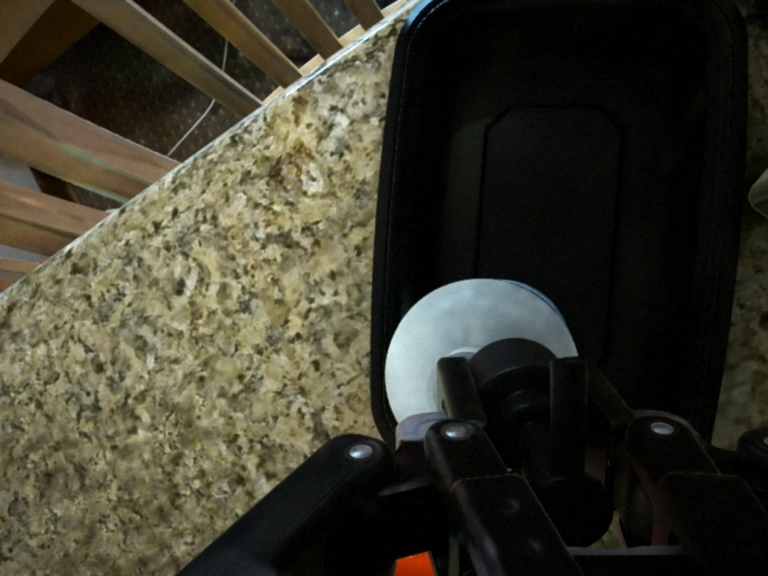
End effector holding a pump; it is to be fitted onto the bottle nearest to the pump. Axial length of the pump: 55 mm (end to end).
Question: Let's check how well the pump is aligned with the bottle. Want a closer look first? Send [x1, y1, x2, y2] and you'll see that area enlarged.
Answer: [350, 246, 680, 576]
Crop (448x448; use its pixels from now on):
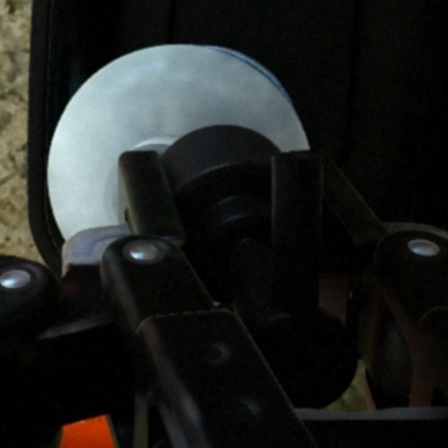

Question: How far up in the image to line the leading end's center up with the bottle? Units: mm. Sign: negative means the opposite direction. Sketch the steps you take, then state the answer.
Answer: Leading end at (220, 189), bottle at (158, 200)
Gap along the axis ≈ 12.8 mm
Pushed straight on, it lands at (223, 180)
Its miss has a component of 21.6 px up in the image
Scale that way ≈ 4.76 px/mm
Offset = 21.6 / 4.76 = 4.5 mm
So: -4.5

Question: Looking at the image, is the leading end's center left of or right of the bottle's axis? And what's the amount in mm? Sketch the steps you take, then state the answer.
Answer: Leading end at (220, 189), bottle at (158, 200)
Gap along the axis ≈ 12.8 mm
Pushed straight on, it lands at (223, 180)
Its miss has a component of 64.5 px right
Scale that way ≈ 4.81 px/mm
Offset = 64.5 / 4.81 = 13.4 mm
So: right, 13.4 mm

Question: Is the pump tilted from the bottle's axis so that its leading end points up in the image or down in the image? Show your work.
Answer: Leading end at (220, 189)
50 mm back along its center line: (289, 345)
If it were straight, that would be at (202, 243)
The difference has a component of 103.4 px down in the image
At about 7.23 px/mm, that's 103.4 / 7.23 = 14.3 mm
Its back end leans asin(14.3 / 50) = 17° that way, so its leading end points up in the image
So: up

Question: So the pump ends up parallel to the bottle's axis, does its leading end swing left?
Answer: no

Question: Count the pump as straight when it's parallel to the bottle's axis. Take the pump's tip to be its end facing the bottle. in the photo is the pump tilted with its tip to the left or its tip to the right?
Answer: left
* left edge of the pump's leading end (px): (148, 194)
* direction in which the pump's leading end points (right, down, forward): [0.00, -0.28, 0.96]
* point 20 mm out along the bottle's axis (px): (146, 216)
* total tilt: 22°
